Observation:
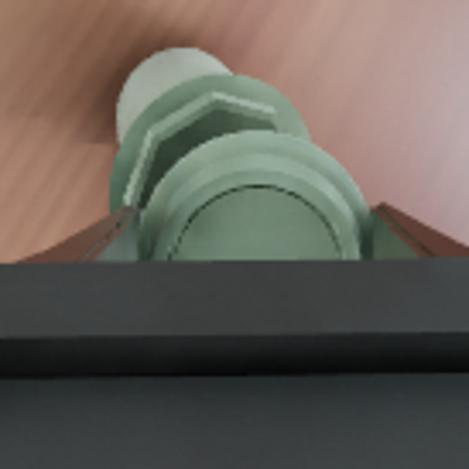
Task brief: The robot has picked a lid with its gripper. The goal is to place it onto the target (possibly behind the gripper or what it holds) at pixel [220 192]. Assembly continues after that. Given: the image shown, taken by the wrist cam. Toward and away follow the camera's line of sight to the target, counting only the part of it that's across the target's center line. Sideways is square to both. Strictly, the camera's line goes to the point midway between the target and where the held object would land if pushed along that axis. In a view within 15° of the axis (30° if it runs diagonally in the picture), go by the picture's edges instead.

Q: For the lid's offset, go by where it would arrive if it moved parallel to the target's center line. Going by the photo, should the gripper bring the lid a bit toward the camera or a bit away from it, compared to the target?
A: A bit toward the camera, 3.5 mm.
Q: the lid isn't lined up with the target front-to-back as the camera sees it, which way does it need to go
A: forward, toward the camera
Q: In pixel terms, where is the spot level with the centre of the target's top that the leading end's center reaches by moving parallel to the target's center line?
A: [233, 208]
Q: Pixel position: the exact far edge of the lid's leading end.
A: [309, 360]
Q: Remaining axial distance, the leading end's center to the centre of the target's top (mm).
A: 14.0 mm
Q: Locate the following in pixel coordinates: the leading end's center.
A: [256, 251]
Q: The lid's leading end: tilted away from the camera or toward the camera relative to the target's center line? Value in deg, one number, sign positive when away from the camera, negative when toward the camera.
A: 7
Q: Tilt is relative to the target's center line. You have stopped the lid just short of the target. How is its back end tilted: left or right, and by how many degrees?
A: Left, 14°
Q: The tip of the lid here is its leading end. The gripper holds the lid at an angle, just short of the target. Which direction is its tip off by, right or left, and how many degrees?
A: Right, 14 degrees
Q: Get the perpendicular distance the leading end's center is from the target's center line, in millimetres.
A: 3.6 mm
